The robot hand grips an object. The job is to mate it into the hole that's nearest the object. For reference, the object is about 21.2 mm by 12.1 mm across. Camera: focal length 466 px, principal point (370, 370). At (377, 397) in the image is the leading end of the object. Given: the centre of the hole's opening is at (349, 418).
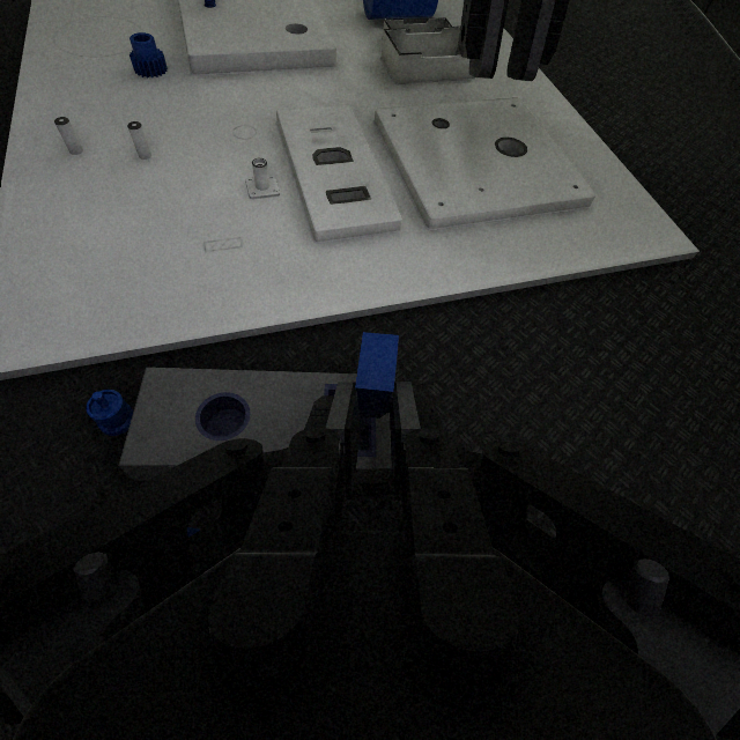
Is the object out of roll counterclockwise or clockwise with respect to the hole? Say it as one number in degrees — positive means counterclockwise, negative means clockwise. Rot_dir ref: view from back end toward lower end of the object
-7
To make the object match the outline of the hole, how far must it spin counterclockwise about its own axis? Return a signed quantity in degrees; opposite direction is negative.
7
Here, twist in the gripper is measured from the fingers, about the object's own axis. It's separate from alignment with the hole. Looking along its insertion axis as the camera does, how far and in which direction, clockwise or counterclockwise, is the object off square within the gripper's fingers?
It's 6° clockwise off square in the fingers.
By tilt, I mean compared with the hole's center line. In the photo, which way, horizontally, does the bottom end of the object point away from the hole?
Right
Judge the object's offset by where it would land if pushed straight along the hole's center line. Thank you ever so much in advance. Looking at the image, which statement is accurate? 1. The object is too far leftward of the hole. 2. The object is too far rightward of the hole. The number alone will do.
2
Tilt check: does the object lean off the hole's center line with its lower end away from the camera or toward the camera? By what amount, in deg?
4 deg away
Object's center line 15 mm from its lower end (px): (377, 378)
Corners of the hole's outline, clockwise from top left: (328, 389), (370, 390), (371, 450), (326, 449)
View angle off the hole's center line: 26 deg
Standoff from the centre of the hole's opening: 20.0 mm
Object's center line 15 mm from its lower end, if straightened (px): (381, 376)
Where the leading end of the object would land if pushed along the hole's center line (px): (372, 420)
